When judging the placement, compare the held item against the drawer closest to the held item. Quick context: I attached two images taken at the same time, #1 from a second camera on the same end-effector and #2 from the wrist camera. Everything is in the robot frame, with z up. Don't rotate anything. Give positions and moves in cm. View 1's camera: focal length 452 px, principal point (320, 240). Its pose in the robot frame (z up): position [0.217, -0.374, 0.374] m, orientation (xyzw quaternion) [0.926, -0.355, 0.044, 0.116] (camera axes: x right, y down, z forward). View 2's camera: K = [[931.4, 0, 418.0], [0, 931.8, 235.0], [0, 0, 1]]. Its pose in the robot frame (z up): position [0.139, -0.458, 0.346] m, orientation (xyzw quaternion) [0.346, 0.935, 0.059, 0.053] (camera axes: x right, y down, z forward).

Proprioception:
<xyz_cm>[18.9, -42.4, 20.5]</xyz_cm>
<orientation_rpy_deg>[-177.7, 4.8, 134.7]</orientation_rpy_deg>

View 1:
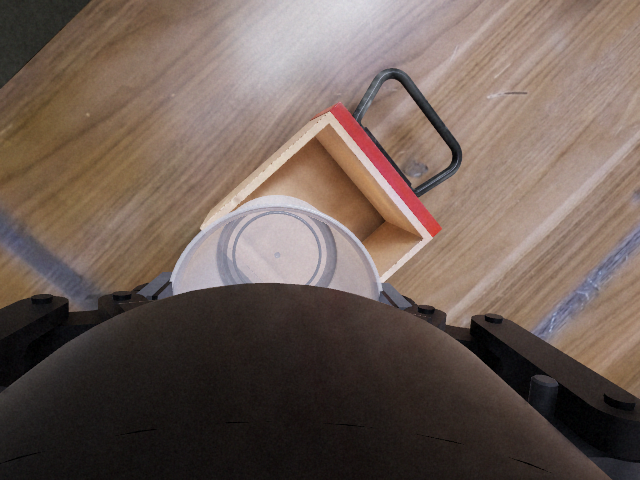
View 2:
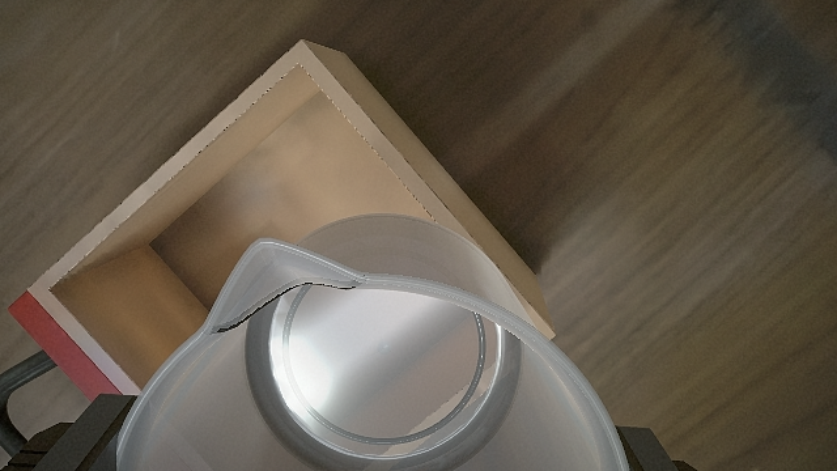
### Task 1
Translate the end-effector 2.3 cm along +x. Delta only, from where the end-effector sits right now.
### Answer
[2.3, 0.0, 0.0]
